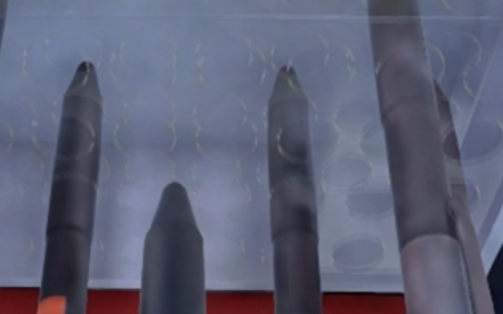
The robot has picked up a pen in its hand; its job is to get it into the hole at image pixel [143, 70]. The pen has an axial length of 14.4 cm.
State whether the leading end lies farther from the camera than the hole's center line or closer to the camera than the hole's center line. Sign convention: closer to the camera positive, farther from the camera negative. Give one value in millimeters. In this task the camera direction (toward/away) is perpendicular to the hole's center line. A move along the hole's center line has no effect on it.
-2.9
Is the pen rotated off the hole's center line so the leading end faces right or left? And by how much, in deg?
0°
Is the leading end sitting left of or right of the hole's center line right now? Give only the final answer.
Right
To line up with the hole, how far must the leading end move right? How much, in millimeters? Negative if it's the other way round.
-6.4
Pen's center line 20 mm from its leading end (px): (173, 271)
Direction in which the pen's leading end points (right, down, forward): [0.02, -0.83, 0.56]
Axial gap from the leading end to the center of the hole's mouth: 28.6 mm
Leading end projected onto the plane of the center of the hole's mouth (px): (175, 84)
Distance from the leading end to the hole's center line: 7.0 mm
